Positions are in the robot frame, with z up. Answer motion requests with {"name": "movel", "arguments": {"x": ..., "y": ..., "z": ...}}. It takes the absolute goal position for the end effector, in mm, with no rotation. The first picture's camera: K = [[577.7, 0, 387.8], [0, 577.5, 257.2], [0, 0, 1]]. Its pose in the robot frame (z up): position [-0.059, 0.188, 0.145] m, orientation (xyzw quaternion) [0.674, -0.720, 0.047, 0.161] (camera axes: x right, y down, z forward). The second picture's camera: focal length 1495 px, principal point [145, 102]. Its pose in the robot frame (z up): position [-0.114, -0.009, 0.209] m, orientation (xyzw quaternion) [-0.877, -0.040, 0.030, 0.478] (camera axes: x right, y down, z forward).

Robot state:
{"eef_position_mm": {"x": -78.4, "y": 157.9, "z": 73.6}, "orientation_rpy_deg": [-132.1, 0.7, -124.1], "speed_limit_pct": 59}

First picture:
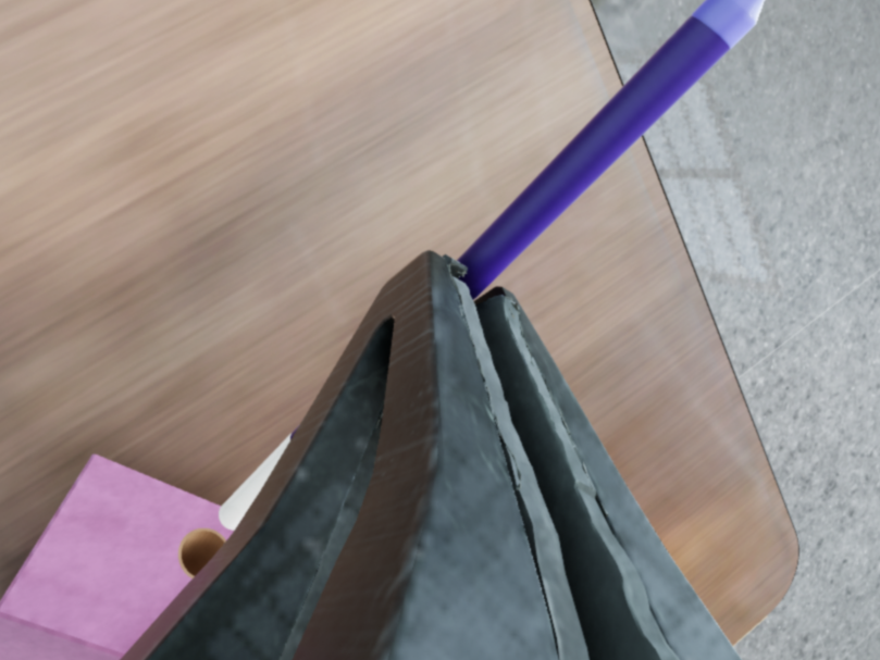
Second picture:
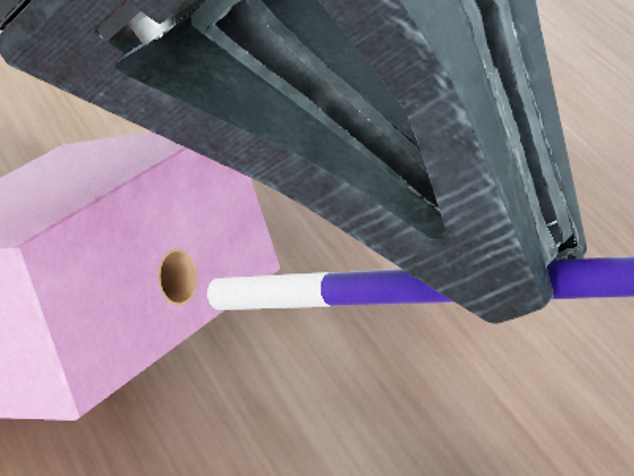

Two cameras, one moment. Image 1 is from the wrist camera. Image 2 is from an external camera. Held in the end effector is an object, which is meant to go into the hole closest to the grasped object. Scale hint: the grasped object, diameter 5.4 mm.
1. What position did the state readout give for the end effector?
{"x": -78.4, "y": 157.9, "z": 73.6}
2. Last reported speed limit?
59%
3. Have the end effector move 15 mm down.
{"name": "movel", "arguments": {"x": -78.4, "y": 157.9, "z": 58.6}}
